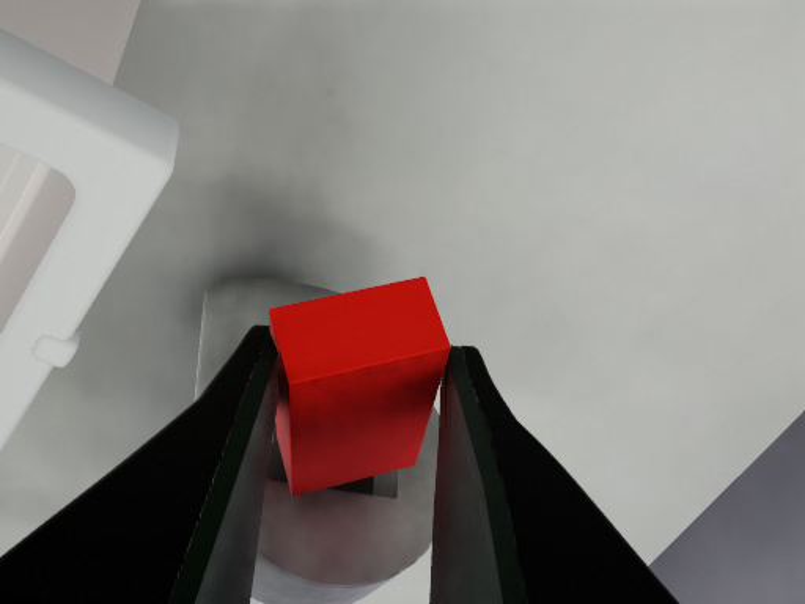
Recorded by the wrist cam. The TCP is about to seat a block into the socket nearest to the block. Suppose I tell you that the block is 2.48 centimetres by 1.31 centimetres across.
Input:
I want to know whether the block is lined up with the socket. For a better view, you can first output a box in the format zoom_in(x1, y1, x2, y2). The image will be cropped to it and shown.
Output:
zoom_in(180, 164, 620, 604)
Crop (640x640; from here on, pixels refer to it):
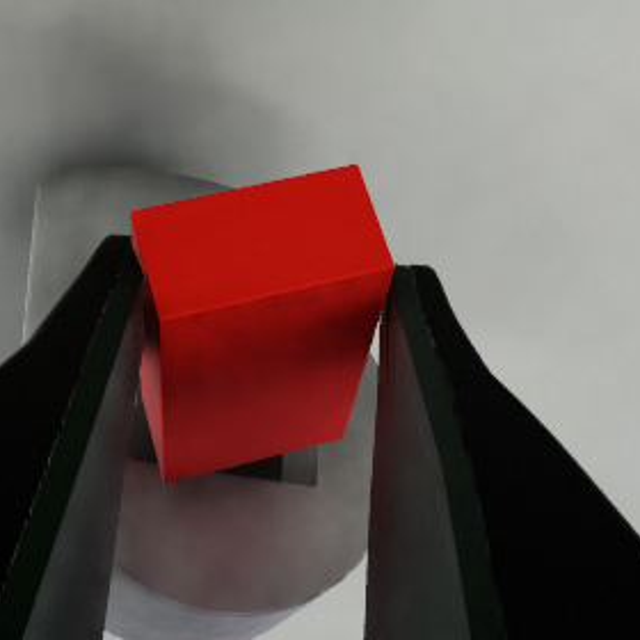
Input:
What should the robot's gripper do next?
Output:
Tilt the block's tail end 15 deg right, pivoting on its leading end. Twist it 18 deg clockwise, as seen from its tail end. Shift the block 0.6 mm left and 0.6 mm up in the image. Then guide it straight in.
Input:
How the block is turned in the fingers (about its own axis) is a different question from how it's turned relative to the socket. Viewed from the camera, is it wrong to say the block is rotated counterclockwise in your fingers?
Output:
No
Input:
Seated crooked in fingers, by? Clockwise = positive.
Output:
-20°
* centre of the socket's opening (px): (228, 423)
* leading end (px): (242, 416)
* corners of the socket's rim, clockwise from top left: (140, 359), (319, 389), (317, 487), (130, 460)
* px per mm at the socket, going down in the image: 6.9
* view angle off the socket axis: 26 deg
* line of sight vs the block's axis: 21 deg
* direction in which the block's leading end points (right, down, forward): [-0.09, 0.50, 0.86]
